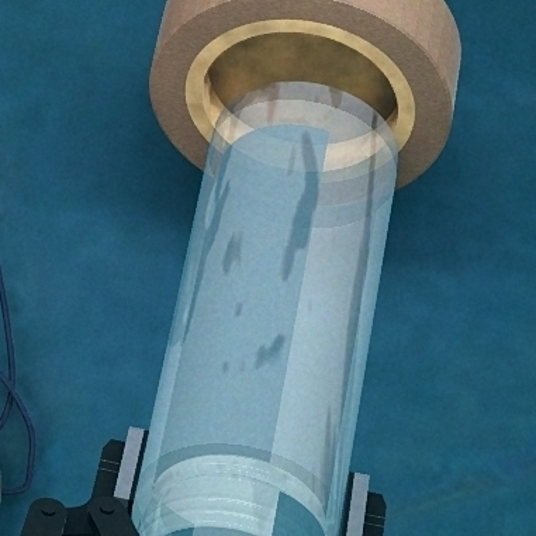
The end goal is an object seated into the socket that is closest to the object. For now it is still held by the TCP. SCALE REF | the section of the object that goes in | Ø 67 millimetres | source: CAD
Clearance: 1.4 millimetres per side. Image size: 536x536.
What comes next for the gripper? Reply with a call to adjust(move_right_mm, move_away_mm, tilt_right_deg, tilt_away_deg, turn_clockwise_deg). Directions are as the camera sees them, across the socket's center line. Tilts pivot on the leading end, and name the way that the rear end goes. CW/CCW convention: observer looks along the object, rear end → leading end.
adjust(-4.9, -16.6, 0, -1, 0)

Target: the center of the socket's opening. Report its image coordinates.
x=299, y=103

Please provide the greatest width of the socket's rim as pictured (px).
197

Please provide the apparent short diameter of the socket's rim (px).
137

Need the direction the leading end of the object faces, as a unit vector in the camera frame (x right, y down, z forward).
[0.18, -0.74, 0.65]

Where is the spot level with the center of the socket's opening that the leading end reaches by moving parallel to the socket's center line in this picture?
x=307, y=137

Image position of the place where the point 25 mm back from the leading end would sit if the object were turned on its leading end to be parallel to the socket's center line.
x=296, y=195

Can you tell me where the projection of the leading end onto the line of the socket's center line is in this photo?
x=298, y=110

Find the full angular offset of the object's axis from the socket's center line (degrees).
1
